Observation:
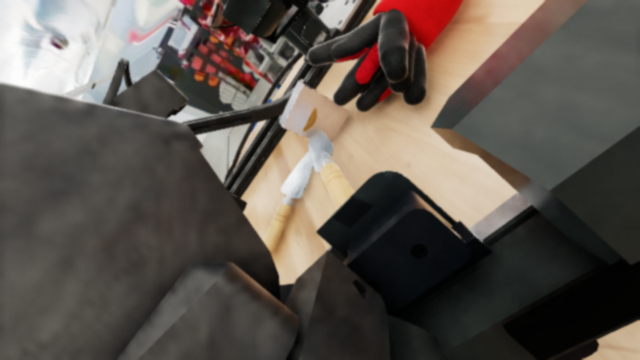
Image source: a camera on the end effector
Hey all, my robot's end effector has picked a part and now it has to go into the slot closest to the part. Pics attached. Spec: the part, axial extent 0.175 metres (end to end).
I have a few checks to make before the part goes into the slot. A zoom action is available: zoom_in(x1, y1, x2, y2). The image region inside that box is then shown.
zoom_in(250, 110, 350, 210)
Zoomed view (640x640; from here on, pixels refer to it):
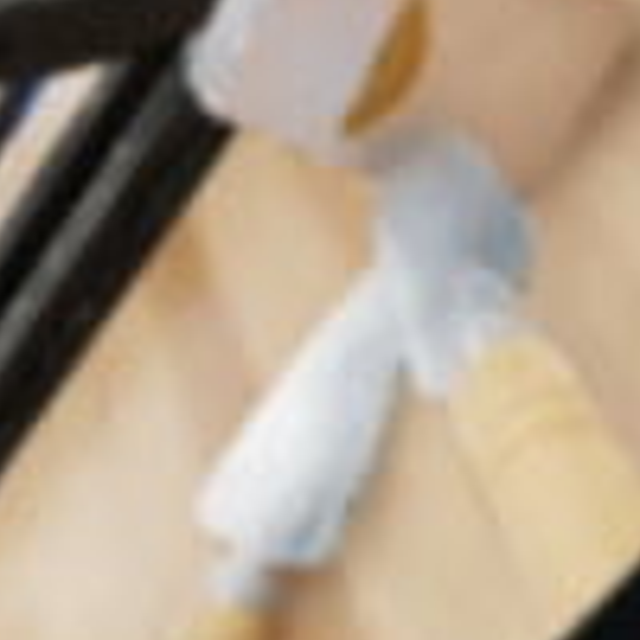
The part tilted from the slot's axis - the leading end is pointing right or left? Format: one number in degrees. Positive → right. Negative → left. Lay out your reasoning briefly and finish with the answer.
Leading end at [390, 139]
50 mm back along its center line: [463, 271]
If it were straight, that would be at [484, 266]
The difference has a component of 21.4 px left
At about 6.18 px/mm, that's 21.4 / 6.18 = 3.5 mm
Its rear end leans asin(3.5 / 50) = 4° that way, so its leading end points right
Answer: 4
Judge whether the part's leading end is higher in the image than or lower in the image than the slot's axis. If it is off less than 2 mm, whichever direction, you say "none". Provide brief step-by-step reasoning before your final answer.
Leading end at [390, 139], slot at [394, 71]
Gap along the axis ≈ 2.0 mm
Pushed straight in, it lands at [387, 135]
Its miss has a component of 63.5 px down in the image
Scale that way ≈ 5.27 px/mm
Offset = 63.5 / 5.27 = 12.0 mm
Answer: Lower
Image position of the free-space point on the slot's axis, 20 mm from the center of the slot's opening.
[429, 113]
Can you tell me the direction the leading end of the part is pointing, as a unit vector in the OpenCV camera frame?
[-0.25, -0.58, 0.78]
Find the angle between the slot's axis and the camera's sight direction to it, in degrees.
27 degrees
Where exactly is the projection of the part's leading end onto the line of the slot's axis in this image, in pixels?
[398, 75]
